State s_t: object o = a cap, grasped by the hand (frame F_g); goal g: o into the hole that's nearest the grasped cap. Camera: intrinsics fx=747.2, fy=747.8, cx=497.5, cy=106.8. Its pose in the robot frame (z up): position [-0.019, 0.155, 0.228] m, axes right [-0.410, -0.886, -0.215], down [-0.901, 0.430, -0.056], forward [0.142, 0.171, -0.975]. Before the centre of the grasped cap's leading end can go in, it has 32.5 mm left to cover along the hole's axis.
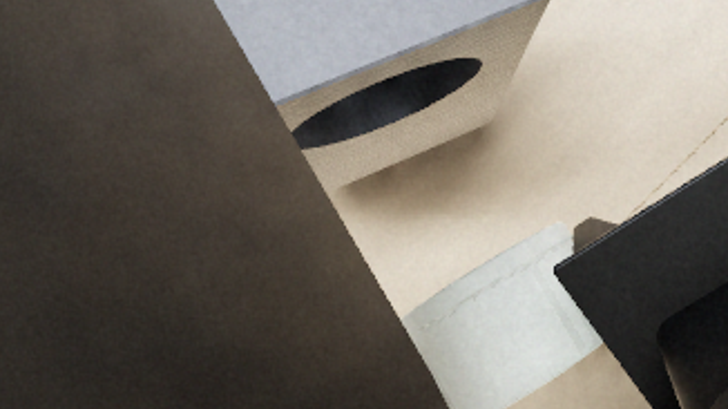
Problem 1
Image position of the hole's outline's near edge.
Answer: [375, 83]
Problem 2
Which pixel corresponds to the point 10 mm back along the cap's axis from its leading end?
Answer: [512, 325]
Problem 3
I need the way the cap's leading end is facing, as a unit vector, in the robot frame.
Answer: [0.99, 0.14, -0.07]
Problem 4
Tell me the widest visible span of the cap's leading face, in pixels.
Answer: 195
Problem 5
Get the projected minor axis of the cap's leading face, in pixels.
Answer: 12
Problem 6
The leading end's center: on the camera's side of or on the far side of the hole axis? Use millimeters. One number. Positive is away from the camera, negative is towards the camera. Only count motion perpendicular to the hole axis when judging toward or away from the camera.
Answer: -1
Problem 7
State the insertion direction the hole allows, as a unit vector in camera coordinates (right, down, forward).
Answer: [-0.41, -0.90, 0.14]
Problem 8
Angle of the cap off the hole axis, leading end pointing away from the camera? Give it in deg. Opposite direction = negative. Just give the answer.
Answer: +6.2
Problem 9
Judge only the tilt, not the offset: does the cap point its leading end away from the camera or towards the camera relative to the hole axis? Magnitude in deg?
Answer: 6.2 deg away
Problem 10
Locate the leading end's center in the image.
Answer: [481, 271]
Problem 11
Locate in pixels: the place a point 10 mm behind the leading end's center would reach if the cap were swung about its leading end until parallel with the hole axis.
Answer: [505, 328]
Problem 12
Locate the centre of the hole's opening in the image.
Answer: [386, 105]
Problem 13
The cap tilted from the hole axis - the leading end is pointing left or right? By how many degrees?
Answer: 6.7 deg left
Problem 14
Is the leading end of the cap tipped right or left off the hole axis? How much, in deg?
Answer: 6.7 deg left
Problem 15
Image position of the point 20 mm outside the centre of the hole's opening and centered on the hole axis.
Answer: [432, 211]
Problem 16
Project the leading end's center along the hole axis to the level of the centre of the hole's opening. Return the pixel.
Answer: [404, 97]
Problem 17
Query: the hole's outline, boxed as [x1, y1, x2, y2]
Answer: [285, 57, 481, 149]
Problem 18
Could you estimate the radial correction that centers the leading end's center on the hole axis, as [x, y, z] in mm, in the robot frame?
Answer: [0.0, 3.5, 0.5]
